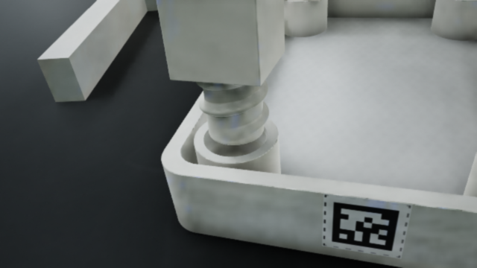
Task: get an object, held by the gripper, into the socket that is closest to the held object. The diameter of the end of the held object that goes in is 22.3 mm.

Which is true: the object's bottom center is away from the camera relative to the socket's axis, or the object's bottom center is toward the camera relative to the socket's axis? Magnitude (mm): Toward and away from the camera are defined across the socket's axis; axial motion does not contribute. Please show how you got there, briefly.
Bottom at x=236, y=131, socket at x=235, y=135
Gap along the axis ≈ 6.1 mm
Pushed straight in, it lands at x=238, y=144
Its miss has a component of 9.3 px toward the camera
Scale that way ≈ 1.61 px/mm
Offset = 9.3 / 1.61 = 5.8 mm
Final answer: Toward, 5.8 mm
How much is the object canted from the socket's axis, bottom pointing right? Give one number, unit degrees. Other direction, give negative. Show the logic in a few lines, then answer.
Bottom at x=236, y=131
30 mm back along its center line: x=229, y=53
If it were straight, that would be at x=226, y=57
The difference has a component of 3.4 px right
At about 3.08 px/mm, that's 3.4 / 3.08 = 1.1 mm
Its top leans asin(1.1 / 30) = 2° that way, so its bottom points left
Final answer: -2
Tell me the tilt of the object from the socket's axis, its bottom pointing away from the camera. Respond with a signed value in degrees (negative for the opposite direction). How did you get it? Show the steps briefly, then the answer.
If it were straight, the object would be seen about 54° from end-on
It's seen about 60° from end-on
Its top leans 60 - 54 = 6° away from the camera, so its bottom points toward the camera
Final answer: -6
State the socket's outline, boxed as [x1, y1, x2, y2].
[203, 117, 266, 156]
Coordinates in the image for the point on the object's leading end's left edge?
x=209, y=134
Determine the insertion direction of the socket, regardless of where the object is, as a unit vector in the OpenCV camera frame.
[0.11, 0.79, 0.60]
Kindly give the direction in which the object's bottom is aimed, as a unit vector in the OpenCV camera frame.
[0.08, 0.86, 0.51]
